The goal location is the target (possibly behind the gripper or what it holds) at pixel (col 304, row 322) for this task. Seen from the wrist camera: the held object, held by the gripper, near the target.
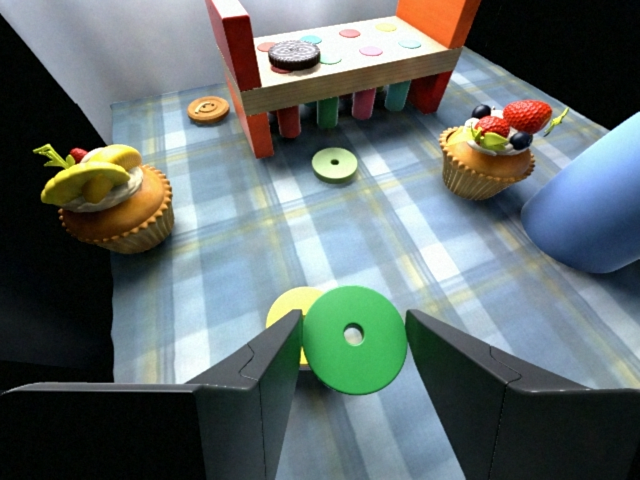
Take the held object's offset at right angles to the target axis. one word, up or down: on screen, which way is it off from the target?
down

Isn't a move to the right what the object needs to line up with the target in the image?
No

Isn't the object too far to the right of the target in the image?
Yes

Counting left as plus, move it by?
22 mm
